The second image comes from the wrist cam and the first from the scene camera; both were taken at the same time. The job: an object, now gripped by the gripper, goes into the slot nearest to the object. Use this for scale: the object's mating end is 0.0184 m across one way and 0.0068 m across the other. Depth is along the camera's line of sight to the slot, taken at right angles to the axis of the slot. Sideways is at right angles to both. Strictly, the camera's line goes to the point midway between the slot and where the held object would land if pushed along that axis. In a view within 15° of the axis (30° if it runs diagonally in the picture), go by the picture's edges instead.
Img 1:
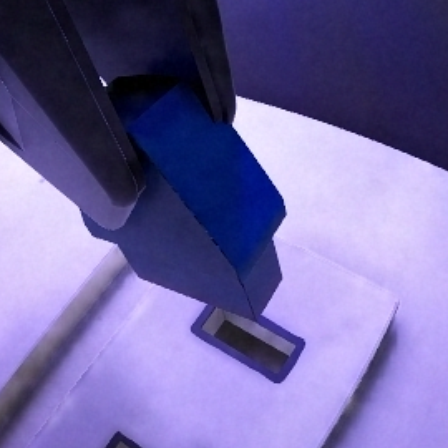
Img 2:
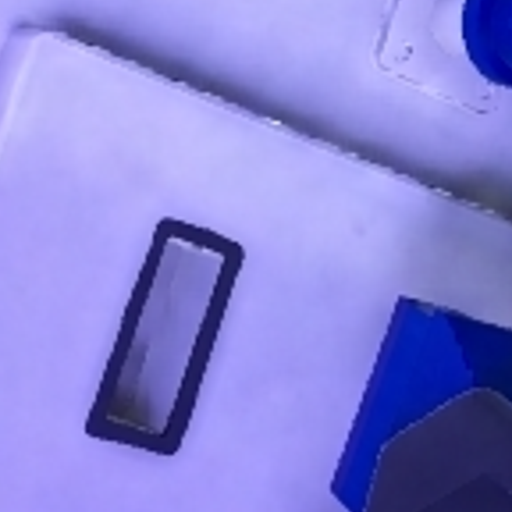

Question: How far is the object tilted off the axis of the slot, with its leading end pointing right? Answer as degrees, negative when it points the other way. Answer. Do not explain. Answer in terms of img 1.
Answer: 4
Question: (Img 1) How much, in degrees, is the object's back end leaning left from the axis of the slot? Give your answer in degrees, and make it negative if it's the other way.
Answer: 4
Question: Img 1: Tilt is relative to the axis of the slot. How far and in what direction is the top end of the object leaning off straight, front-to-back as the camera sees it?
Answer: 12° away from the camera
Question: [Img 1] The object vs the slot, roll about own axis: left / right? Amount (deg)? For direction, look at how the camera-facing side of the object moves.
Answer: right, 5 deg
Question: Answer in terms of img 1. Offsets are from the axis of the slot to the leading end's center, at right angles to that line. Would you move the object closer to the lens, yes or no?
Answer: No
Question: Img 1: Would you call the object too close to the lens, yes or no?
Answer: Yes
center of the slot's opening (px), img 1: (247, 336)
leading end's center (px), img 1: (206, 277)
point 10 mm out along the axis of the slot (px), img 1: (243, 317)
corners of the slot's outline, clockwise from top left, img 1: (219, 300), (297, 344), (277, 375), (199, 328)
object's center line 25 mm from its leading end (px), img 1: (123, 101)
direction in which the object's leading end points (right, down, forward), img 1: [0.32, 0.64, 0.70]
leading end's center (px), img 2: (396, 400)
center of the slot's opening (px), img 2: (167, 336)
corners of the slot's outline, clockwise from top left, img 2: (168, 233), (230, 256), (167, 437), (103, 418)
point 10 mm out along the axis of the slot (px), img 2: (213, 350)
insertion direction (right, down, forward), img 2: [-0.57, -0.01, 0.82]
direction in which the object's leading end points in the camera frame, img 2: [-0.43, -0.17, 0.89]
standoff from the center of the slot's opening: 34.8 mm
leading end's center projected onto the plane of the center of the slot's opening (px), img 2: (214, 344)
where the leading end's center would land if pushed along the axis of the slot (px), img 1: (235, 359)
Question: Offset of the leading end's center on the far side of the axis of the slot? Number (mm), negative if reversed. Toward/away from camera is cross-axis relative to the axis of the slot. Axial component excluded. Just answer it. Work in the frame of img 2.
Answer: 5.5
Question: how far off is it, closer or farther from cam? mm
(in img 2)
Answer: farther, 5.5 mm
